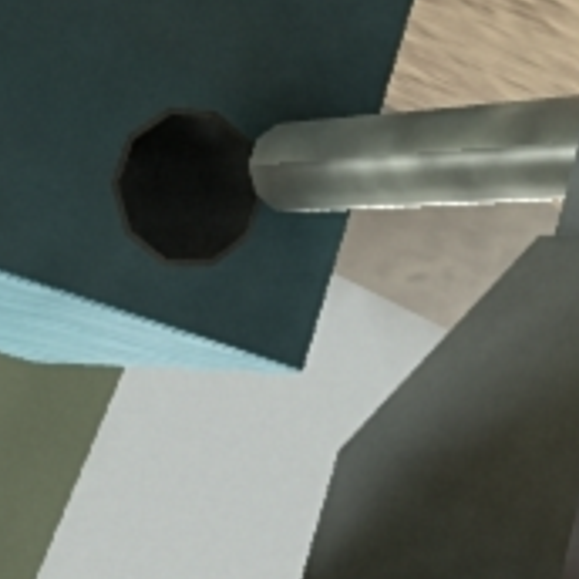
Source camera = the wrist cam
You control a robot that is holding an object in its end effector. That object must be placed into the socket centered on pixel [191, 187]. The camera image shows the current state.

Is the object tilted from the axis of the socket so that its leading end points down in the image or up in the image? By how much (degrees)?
0°
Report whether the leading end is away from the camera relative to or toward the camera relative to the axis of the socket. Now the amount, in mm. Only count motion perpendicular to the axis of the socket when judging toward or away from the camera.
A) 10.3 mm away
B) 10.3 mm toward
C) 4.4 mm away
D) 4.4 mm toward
A
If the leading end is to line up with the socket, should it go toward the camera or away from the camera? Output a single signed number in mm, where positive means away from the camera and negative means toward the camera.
-10.3
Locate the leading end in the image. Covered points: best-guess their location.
(288, 167)
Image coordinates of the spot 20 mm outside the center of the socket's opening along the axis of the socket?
(318, 178)
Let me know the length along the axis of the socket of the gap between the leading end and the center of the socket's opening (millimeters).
0.6 mm
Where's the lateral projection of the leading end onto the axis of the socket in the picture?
(194, 187)
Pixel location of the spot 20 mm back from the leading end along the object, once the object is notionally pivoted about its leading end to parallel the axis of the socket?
(417, 158)
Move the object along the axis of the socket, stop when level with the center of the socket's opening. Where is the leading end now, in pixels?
(284, 168)
